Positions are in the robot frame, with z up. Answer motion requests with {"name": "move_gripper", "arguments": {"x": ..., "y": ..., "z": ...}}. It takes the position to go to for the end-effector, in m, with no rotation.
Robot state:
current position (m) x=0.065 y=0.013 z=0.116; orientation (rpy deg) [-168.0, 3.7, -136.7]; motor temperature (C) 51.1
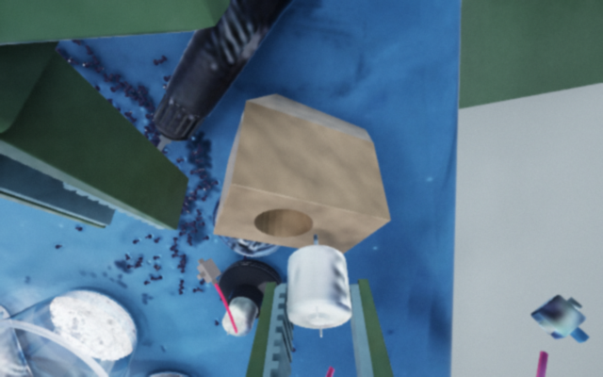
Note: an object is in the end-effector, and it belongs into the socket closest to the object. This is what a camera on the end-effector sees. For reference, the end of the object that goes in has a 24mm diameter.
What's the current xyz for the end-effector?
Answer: x=0.065 y=0.013 z=0.116
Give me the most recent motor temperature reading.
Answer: 51.1 C
